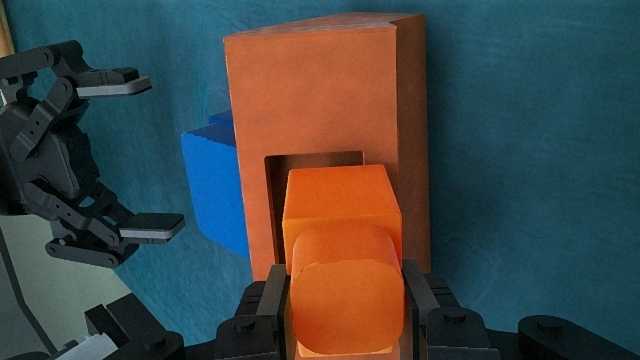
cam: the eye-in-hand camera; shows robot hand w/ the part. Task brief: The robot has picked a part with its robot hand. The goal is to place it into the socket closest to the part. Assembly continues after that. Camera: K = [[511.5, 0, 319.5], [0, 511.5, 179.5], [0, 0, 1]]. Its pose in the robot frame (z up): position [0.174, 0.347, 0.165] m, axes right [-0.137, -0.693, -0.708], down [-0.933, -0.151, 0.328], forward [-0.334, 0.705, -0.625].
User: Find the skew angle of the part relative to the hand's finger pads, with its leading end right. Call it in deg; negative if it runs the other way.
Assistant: -1
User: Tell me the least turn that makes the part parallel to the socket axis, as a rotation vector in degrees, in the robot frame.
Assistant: [-1, 2, 2]
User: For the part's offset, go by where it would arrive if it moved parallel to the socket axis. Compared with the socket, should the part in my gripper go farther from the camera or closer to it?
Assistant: It should go closer to the camera.
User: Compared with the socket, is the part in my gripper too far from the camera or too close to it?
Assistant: It's too far from the camera.
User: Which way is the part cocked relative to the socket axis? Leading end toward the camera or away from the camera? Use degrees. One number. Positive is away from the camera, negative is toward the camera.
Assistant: -2
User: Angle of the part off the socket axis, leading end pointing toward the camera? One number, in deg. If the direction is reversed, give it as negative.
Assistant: +2
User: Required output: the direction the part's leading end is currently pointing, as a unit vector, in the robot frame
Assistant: [0.04, 0.72, -0.70]
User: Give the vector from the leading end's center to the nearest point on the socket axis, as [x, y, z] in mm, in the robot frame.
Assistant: [2.7, 5.1, 5.0]
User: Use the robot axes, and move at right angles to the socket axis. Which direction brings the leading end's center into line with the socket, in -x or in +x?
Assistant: +x
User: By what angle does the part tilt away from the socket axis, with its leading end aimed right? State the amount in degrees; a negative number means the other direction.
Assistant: -1
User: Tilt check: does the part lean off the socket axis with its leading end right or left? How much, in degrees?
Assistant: Left, 1°
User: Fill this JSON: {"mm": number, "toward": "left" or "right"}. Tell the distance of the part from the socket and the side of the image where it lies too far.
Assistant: {"mm": 7.4, "toward": "right"}
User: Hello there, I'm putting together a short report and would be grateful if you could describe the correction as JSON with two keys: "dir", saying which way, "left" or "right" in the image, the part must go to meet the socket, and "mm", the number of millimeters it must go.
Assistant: {"dir": "left", "mm": 7.4}
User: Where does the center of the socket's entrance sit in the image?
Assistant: [319, 239]
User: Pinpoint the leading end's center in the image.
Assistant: [340, 249]
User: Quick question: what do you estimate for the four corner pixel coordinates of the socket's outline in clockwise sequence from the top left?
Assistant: [263, 155], [364, 150], [370, 314], [281, 318]
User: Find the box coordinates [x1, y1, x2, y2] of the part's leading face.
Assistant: [288, 163, 385, 324]
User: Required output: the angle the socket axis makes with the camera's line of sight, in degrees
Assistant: 26°
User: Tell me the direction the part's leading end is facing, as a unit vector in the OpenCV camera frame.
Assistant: [-0.01, -0.38, 0.93]
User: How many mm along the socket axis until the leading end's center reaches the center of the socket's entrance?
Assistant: 4.4 mm
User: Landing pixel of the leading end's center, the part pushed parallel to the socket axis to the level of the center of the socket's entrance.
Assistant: [340, 243]
